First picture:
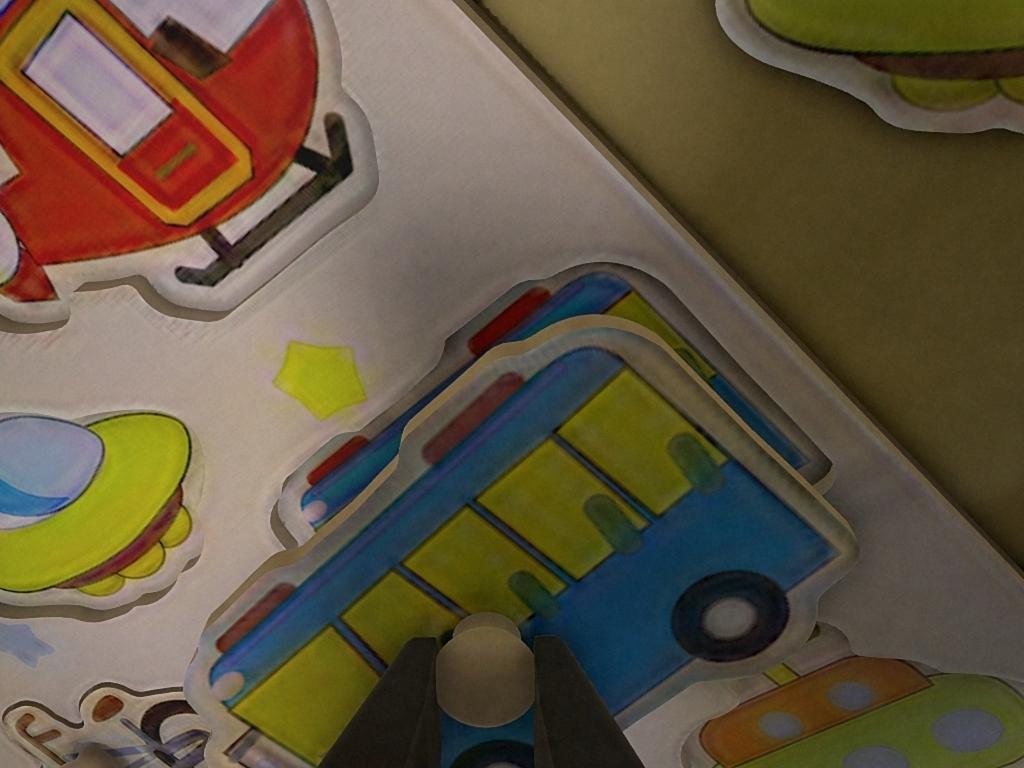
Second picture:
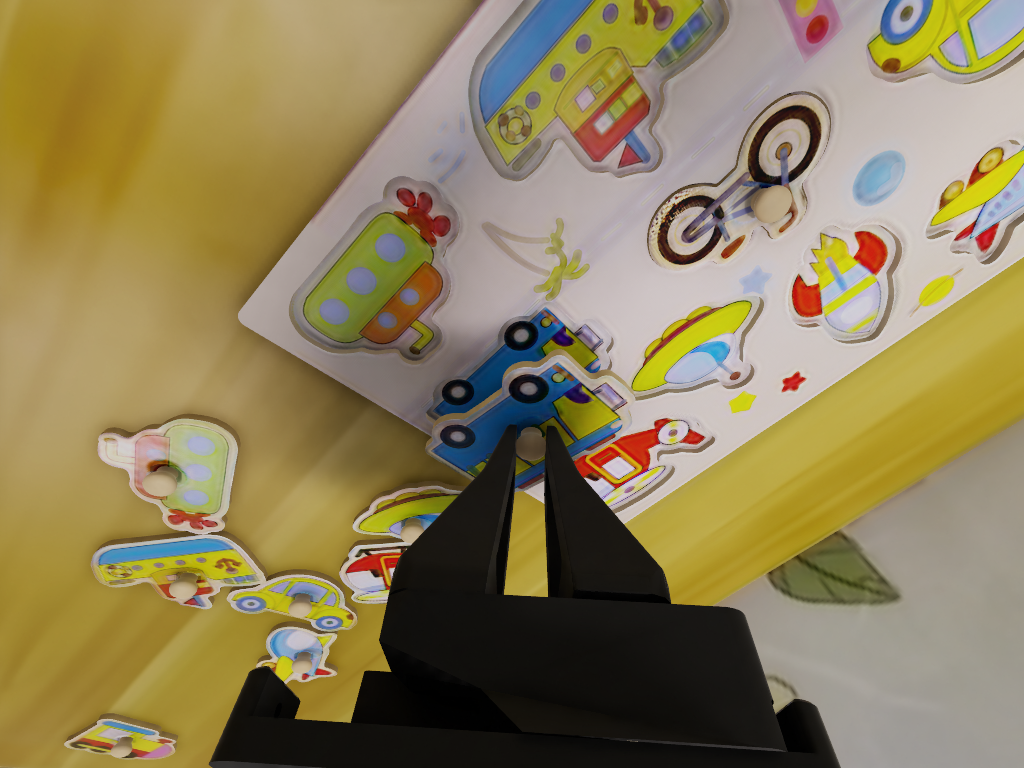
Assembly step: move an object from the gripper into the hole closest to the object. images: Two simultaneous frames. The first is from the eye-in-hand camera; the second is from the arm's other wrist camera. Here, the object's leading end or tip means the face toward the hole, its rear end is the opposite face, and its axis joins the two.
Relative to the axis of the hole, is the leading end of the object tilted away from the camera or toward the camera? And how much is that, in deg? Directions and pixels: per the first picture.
Away, 9°

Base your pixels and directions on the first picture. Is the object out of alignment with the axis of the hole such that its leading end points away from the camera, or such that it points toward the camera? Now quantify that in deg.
Away, 9°

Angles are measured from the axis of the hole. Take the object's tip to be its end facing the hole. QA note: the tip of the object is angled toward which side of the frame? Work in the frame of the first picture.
Left

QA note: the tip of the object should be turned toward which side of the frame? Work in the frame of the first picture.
Right

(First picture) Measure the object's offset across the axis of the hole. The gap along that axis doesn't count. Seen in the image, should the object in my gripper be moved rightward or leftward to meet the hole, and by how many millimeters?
Leftward, 1 mm

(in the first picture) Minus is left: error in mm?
1 mm

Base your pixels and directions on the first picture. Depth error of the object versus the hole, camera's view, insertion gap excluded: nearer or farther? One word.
nearer

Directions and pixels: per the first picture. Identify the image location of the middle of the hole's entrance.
(513, 518)

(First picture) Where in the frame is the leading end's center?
(491, 628)

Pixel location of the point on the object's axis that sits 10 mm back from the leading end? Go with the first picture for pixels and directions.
(490, 688)

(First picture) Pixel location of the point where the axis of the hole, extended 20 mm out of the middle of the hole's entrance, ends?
(487, 622)

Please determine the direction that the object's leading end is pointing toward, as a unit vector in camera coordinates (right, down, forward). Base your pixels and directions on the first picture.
[0.00, -0.44, 0.90]

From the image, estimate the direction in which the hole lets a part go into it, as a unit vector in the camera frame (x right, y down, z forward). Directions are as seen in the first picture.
[0.17, -0.53, 0.83]

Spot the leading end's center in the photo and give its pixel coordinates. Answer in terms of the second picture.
(530, 425)

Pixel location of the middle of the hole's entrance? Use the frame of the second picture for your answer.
(524, 384)

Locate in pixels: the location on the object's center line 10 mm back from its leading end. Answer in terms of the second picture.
(529, 445)

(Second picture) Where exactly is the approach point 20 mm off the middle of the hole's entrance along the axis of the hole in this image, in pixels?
(532, 413)

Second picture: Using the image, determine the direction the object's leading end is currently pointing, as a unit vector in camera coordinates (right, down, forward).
[0.04, -0.65, 0.76]

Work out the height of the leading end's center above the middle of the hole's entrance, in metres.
0.024 m

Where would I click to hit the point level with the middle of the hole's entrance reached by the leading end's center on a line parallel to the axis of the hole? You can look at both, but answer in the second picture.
(520, 390)

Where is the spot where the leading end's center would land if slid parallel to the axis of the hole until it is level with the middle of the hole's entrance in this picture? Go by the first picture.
(522, 503)
